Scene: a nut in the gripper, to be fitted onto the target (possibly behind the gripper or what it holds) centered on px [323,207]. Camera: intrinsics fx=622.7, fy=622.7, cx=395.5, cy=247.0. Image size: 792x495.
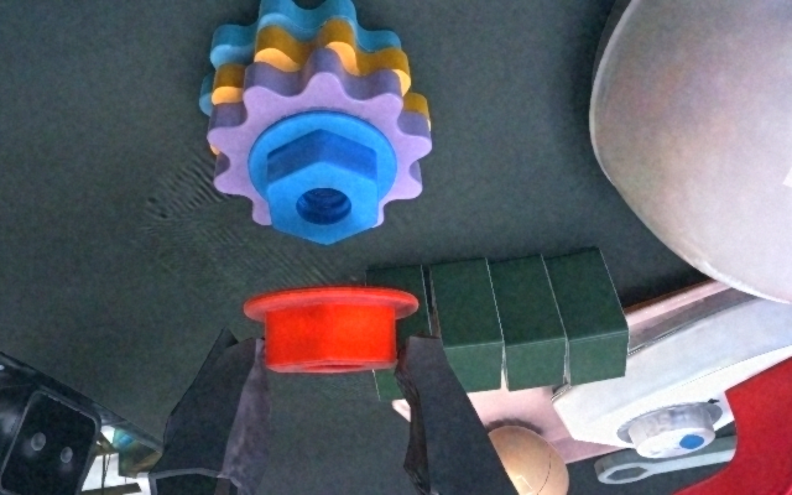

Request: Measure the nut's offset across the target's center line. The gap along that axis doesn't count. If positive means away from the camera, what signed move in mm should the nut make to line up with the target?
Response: -1.9 mm
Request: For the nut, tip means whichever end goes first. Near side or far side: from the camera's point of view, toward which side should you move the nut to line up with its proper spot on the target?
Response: Near side
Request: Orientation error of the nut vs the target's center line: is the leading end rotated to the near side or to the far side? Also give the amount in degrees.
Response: near side, 24°
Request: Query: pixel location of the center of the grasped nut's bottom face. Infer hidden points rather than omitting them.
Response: x=332, y=301
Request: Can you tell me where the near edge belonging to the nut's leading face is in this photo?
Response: x=332, y=283
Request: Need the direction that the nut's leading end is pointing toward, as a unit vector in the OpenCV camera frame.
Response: [-0.04, -0.96, 0.26]
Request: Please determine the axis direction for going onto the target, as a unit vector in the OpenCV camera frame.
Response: [-0.08, -0.78, 0.62]
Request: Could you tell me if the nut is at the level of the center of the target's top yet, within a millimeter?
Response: no
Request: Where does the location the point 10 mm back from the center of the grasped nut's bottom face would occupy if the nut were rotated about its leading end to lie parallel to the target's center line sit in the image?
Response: x=333, y=345
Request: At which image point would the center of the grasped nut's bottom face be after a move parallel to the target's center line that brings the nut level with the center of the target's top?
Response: x=330, y=213
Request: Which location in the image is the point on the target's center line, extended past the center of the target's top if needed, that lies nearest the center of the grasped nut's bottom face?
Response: x=325, y=296
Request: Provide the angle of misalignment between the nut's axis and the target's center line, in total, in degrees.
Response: 24°
